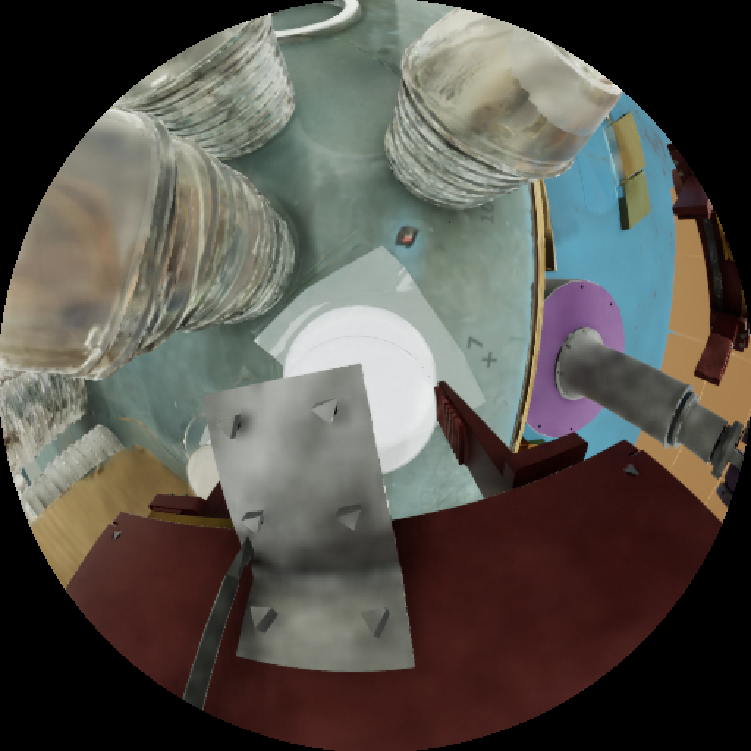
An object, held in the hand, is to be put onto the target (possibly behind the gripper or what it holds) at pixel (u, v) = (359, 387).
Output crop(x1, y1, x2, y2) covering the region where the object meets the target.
crop(240, 280, 530, 570)
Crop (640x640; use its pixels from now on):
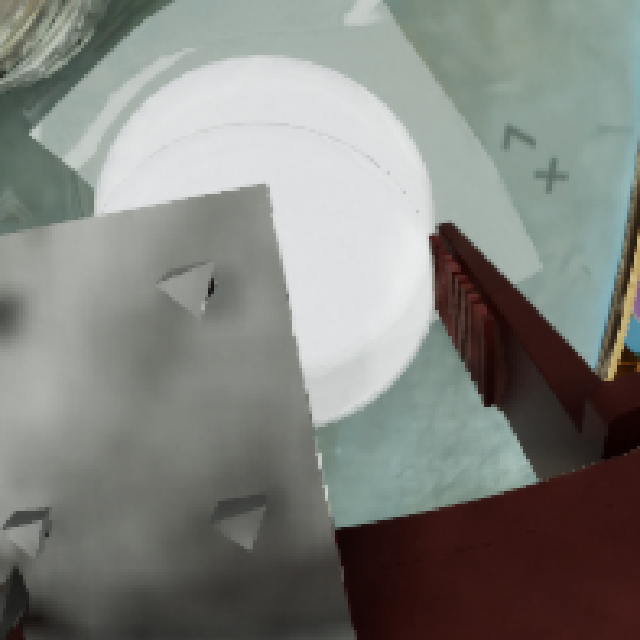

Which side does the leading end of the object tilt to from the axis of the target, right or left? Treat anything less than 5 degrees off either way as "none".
none

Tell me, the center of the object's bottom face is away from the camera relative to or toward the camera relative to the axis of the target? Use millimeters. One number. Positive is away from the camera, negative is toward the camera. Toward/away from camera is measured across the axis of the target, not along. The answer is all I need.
+13.4

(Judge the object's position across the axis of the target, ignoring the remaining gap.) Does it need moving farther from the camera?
No.

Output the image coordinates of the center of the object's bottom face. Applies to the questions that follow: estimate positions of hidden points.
[261, 297]

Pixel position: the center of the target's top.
[263, 235]

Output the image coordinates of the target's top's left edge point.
[91, 226]

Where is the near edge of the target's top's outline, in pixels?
[273, 55]

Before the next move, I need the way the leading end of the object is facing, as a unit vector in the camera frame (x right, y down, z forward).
[-0.05, -0.35, 0.93]

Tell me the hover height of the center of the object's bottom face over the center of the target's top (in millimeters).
6.8 mm

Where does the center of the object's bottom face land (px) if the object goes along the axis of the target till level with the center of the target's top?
[261, 285]
